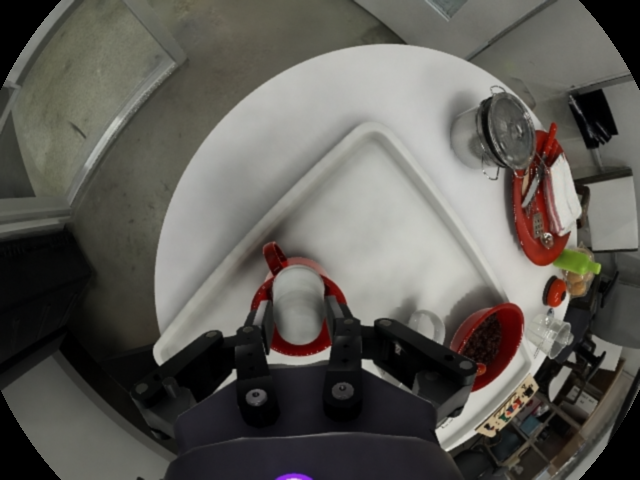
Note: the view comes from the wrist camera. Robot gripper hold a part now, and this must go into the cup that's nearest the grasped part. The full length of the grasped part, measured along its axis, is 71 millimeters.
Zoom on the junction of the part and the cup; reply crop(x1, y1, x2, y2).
crop(200, 150, 440, 390)
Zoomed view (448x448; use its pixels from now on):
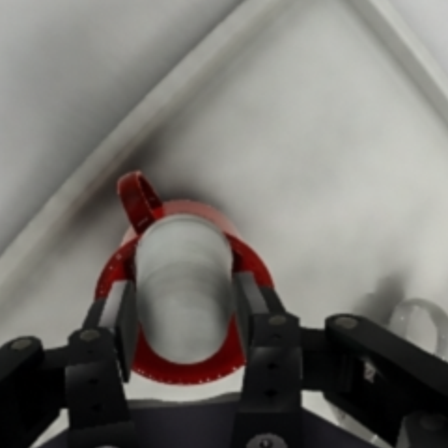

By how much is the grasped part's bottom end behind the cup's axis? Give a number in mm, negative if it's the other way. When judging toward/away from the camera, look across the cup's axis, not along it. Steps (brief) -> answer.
Leading end at (183, 259), cup at (186, 313)
Gap along the axis ≈ 1.8 mm
Pushed straight in, it lands at (183, 258)
Its miss has a component of 55.5 px toward the viewer
Scale that way ≈ 1.88 px/mm
Offset = 55.5 / 1.88 = 29.5 mm
So: -29.5

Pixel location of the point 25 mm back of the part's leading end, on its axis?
(184, 280)

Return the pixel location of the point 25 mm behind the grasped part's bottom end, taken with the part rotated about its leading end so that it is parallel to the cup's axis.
(184, 279)

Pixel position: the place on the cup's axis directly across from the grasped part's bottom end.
(186, 315)
